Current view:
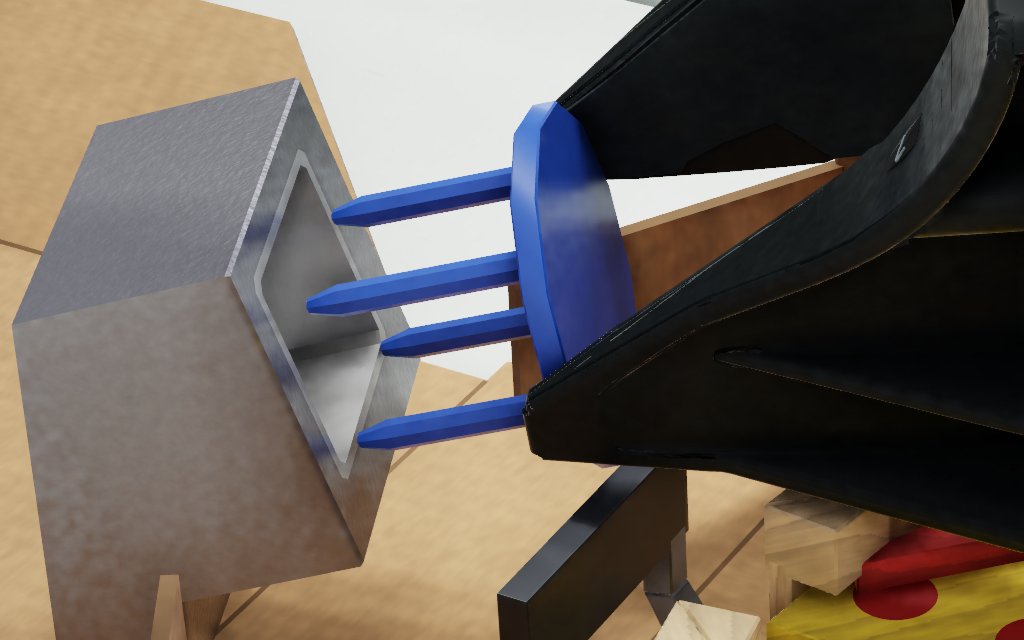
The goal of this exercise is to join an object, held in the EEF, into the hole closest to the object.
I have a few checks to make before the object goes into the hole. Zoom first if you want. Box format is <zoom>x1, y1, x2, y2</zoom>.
<zoom>110, 0, 690, 580</zoom>
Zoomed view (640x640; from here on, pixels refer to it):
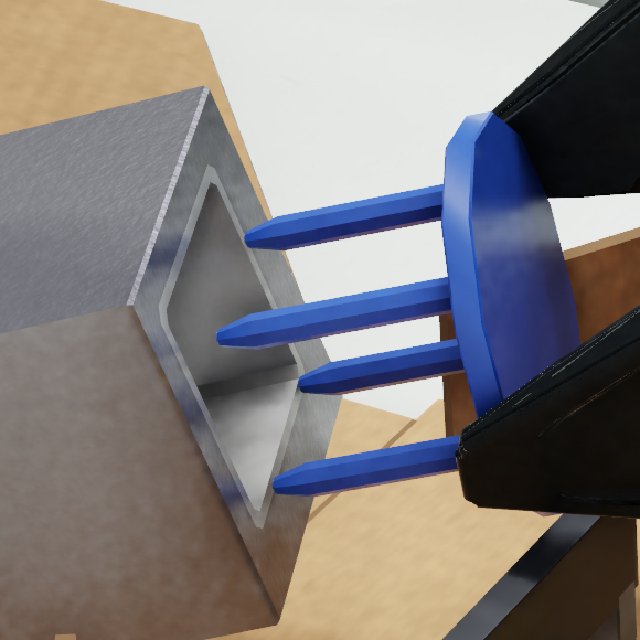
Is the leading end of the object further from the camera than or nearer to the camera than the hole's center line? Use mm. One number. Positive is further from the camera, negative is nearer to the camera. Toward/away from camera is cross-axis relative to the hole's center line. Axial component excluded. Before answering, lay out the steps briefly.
Leading end at (259, 362), hole at (235, 345)
Gap along the axis ≈ 1.5 mm
Pushed straight in, it lands at (249, 364)
Its miss has a component of 10.1 px further from the camera
Scale that way ≈ 2.64 px/mm
Offset = 10.1 / 2.64 = 3.8 mm
Final answer: 3.8
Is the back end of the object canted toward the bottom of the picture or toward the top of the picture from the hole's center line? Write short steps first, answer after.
Leading end at (259, 362)
30 mm back along its center line: (473, 322)
If it were straight, that would be at (468, 316)
The difference has a component of 7.1 px toward the bottom of the picture
At about 7.59 px/mm, that's 7.1 / 7.59 = 0.9 mm
Its back end leans asin(0.9 / 30) = 2° that way, so its leading end points toward the top of the picture
Final answer: Down
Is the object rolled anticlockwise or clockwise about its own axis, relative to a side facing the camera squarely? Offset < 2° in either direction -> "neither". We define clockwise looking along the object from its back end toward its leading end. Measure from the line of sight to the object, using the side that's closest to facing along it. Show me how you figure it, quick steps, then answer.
Across its leading end, its midline runs from (228, 280) to (289, 443)
Square to the camera, that would run from (241, 264) to (278, 460)
So it's rolled about 31° anticlockwise
Final answer: Anticlockwise
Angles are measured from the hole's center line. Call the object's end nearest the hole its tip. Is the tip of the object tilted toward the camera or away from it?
toward
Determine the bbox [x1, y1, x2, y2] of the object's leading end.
[212, 226, 303, 500]
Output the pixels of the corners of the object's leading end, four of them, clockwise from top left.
(244, 226), (303, 387), (275, 500), (212, 335)
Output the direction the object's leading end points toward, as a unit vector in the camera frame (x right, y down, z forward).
[-0.95, 0.18, 0.25]
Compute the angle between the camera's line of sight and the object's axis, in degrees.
73°
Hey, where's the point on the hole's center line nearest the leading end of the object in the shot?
(245, 343)
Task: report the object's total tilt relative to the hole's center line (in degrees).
4°
